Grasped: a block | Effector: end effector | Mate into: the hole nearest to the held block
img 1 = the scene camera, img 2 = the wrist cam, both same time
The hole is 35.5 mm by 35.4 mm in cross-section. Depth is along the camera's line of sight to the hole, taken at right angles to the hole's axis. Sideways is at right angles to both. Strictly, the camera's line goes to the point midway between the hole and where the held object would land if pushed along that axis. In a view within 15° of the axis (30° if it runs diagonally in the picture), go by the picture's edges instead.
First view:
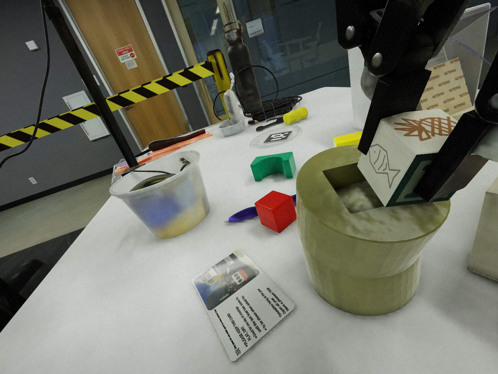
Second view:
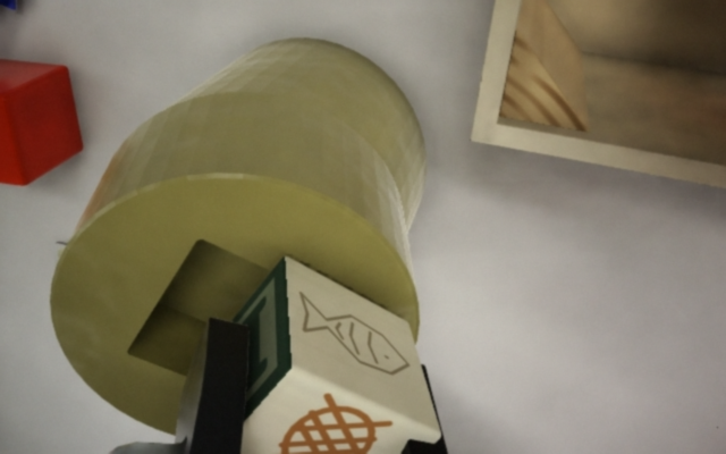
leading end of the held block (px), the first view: [398, 182]
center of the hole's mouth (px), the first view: [365, 183]
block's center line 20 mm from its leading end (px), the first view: [417, 149]
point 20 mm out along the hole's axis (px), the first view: [373, 154]
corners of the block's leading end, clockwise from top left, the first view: [356, 166], [409, 160], [448, 201], [384, 208]
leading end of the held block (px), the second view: [304, 340]
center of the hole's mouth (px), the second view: [239, 331]
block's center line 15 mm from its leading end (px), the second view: [308, 394]
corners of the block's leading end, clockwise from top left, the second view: [284, 252], [410, 321], [322, 415], [198, 359]
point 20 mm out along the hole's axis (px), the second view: [227, 406]
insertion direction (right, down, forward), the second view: [-0.04, -0.57, 0.82]
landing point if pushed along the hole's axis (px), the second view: [305, 318]
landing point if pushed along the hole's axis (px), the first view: [394, 191]
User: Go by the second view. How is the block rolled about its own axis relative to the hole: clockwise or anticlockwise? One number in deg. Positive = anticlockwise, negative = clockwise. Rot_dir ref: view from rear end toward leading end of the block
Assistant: -4.7
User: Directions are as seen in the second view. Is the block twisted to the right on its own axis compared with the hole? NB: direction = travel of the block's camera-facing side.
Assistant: yes
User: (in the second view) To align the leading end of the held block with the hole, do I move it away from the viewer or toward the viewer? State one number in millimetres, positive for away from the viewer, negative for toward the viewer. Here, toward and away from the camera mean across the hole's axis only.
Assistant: +5.2
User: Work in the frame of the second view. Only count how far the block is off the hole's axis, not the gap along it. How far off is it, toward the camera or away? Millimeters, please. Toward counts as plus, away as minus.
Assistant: +5.2 mm
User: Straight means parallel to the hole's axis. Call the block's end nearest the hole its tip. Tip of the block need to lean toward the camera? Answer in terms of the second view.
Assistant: Yes
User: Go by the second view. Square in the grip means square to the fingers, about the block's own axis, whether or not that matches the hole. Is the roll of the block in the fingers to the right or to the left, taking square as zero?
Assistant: right
